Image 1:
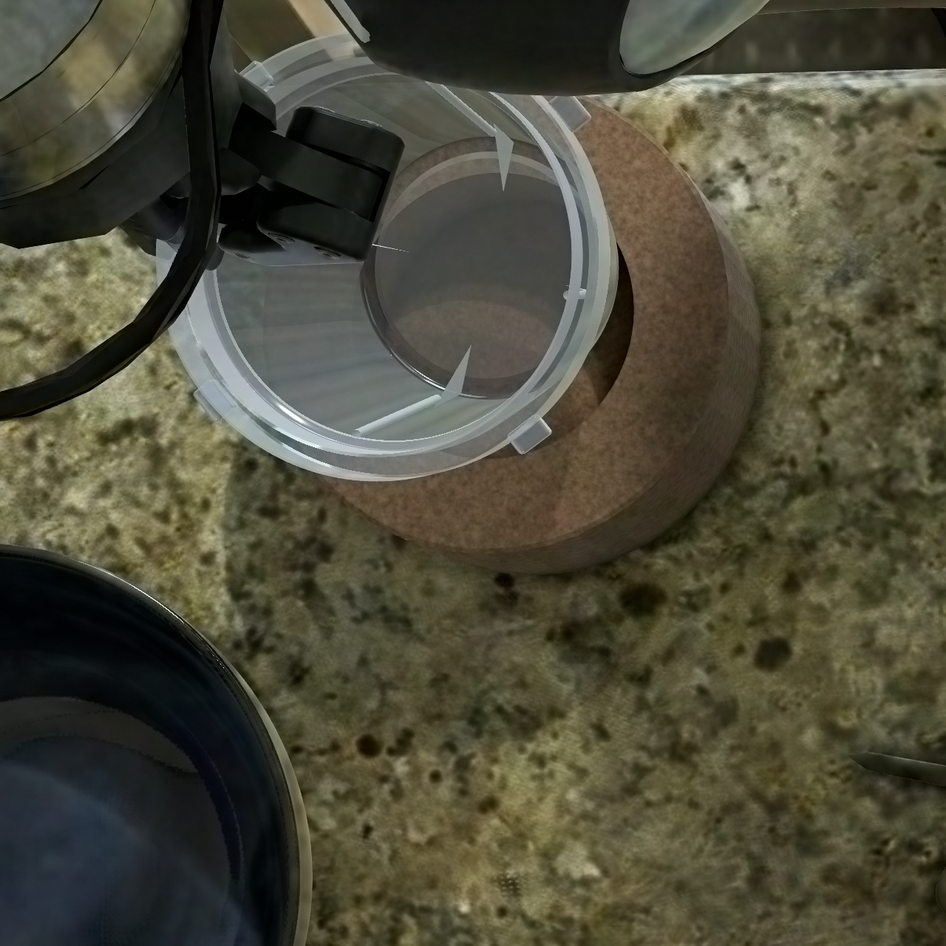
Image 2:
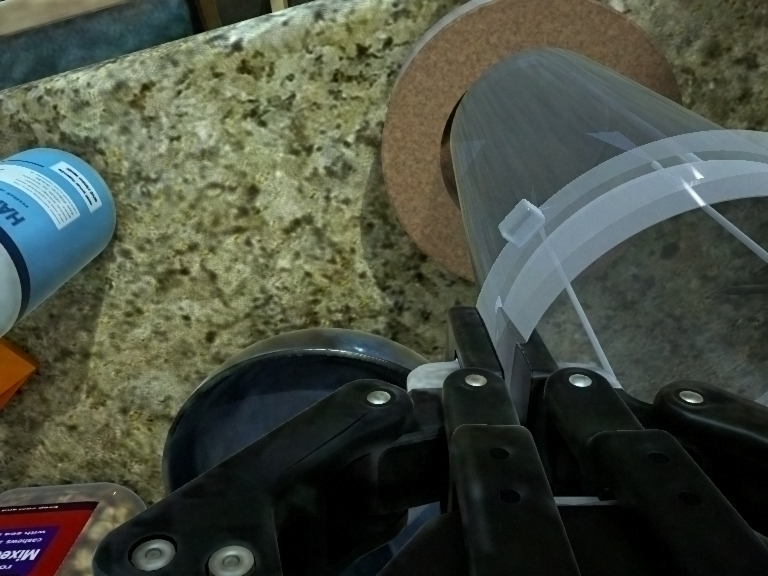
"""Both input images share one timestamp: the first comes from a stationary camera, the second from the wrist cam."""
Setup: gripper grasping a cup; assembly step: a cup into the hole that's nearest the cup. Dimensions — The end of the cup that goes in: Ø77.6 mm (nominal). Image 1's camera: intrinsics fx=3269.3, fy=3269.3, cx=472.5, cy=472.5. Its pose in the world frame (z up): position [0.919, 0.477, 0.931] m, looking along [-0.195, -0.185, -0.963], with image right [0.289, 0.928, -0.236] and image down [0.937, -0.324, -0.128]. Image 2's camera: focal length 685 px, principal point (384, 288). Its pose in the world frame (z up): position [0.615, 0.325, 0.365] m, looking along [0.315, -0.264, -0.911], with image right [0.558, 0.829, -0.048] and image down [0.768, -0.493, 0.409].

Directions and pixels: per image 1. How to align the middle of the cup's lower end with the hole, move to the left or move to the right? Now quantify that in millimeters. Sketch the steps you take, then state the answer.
Leading end at (489, 268), hole at (491, 315)
Gap along the axis ≈ 10.3 mm
Pushed straight in, it lands at (498, 275)
Its miss has a component of 6.9 px to the right
Scale that way ≈ 3.5 px/mm
Offset = 6.9 / 3.5 = 2.0 mm
=> 2.0 mm left
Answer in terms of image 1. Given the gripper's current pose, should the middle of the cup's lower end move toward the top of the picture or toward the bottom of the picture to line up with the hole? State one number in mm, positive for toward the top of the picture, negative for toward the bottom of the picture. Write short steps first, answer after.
Leading end at (489, 268), hole at (491, 315)
Gap along the axis ≈ 10.3 mm
Pushed straight in, it lands at (498, 275)
Its miss has a component of 39.0 px toward the top of the picture
Scale that way ≈ 3.54 px/mm
Offset = 39.0 / 3.54 = 11.0 mm
=> -11.0
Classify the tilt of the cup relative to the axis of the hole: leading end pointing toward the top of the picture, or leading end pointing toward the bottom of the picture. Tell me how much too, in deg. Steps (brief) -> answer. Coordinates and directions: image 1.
Leading end at (489, 268)
50 mm back along its center line: (458, 265)
If it were straight, that would be at (445, 232)
The difference has a component of 32.5 px toward the bottom of the picture
At about 3.78 px/mm, that's 32.5 / 3.78 = 8.6 mm
Its rear end leans asin(8.6 / 50) = 10° that way, so its leading end points toward the top of the picture
=> 10° up
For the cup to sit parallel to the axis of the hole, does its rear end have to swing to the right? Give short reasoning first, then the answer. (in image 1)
Leading end at (489, 268)
50 mm back along its center line: (458, 265)
If it were straight, that would be at (445, 232)
The difference has a component of 12.4 px to the right
At about 3.73 px/mm, that's 12.4 / 3.73 = 3.3 mm
Its rear end leans asin(3.3 / 50) = 4° that way, so its leading end points to the left
=> no
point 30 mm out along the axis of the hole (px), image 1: (465, 295)
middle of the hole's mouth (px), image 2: (530, 154)
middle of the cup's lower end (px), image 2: (533, 133)
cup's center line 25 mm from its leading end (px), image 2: (549, 155)
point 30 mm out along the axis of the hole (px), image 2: (541, 171)
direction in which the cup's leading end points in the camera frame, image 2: [-0.07, -0.54, 0.84]
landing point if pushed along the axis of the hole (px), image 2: (530, 128)
